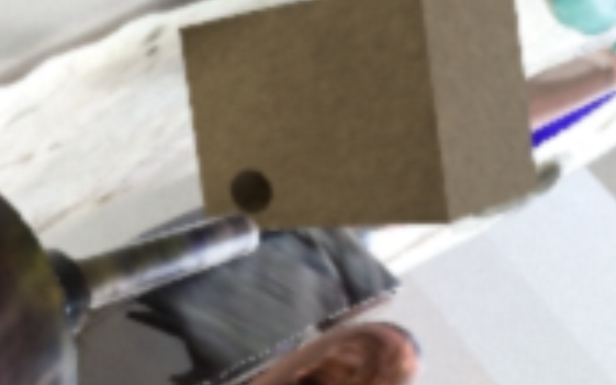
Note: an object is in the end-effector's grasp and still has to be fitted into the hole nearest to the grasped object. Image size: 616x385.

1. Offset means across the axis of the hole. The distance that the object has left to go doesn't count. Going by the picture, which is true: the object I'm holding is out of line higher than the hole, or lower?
lower
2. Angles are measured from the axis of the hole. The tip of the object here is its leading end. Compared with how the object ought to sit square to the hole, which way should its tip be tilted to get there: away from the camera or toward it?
Toward it
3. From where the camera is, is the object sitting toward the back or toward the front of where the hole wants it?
front
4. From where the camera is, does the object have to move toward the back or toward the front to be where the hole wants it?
back
